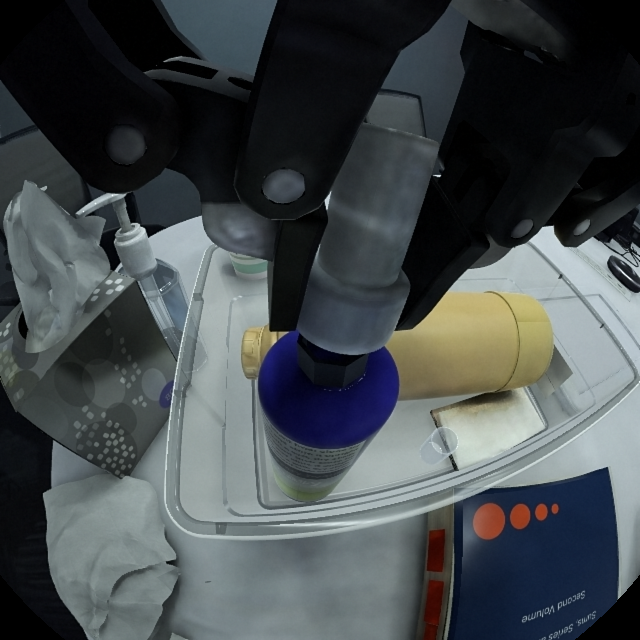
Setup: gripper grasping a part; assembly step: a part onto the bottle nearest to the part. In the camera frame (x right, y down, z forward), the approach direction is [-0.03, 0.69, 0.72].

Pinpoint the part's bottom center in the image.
[343, 316]

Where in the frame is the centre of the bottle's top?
[334, 335]

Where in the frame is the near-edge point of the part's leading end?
[340, 354]

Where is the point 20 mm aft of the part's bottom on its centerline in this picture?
[359, 249]

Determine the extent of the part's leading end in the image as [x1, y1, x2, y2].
[291, 286, 393, 355]

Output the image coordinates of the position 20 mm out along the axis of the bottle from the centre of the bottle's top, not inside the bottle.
[339, 282]

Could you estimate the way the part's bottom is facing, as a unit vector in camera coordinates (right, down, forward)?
[-0.14, 0.75, 0.65]

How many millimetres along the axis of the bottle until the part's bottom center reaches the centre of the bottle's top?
9.9 mm

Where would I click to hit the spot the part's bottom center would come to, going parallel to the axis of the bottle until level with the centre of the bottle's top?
[340, 340]

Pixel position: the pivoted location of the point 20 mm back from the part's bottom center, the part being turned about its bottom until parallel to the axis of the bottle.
[350, 252]

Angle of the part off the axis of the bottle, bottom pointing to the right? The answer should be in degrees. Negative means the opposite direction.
-5.8

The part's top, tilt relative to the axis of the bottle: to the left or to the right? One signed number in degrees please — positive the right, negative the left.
5.8

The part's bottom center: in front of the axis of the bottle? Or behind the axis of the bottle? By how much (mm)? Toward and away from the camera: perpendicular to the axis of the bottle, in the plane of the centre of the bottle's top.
1.6 mm in front

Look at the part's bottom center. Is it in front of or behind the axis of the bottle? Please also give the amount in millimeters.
1.6 mm in front

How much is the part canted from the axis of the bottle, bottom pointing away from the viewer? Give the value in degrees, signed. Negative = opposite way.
-6.2

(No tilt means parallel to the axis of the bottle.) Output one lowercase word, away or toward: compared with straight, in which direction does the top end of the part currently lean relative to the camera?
away

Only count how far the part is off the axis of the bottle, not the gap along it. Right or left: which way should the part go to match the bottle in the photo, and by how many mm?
Left, 1.8 mm
